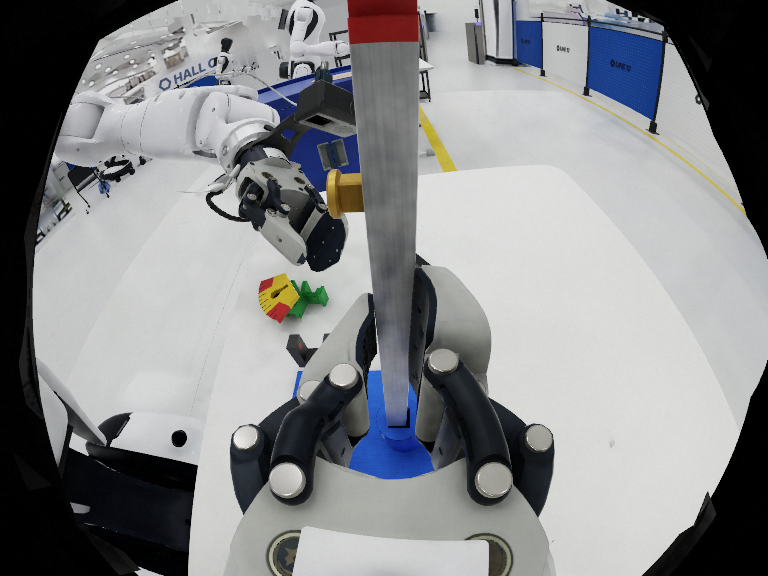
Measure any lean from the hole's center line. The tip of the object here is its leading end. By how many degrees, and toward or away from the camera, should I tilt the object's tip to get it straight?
4 degrees, toward the camera.
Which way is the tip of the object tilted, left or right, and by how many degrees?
Left, 5 degrees
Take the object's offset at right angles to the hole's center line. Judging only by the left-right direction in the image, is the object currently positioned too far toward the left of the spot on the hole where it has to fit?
Yes
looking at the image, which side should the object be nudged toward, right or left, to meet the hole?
right
